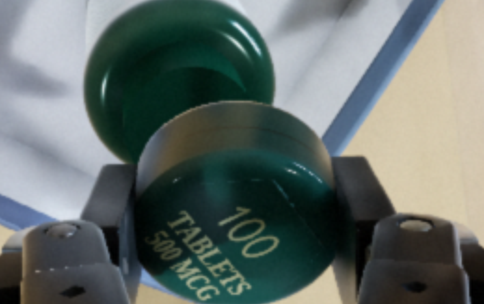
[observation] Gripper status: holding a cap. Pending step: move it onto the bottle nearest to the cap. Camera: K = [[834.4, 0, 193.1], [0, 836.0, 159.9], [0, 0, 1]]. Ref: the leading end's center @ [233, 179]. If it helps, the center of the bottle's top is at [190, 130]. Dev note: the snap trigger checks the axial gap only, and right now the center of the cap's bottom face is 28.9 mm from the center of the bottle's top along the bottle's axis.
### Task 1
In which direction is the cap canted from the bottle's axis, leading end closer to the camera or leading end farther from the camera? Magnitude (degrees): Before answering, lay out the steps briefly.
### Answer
If it were straight, the cap would be seen about 28° from end-on
It's seen about 40° from end-on
Its rear end leans 40 - 28 = 12° farther from the camera, so its leading end points closer to the camera
Answer: Closer, 12°
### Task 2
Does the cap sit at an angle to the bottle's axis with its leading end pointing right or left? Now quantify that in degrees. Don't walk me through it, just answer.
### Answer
Right, 9°
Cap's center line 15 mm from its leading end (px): [236, 230]
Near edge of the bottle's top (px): [172, 69]
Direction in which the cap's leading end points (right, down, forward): [0.01, -0.62, 0.78]
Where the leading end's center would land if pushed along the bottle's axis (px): [215, 124]
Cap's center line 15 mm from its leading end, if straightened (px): [245, 215]
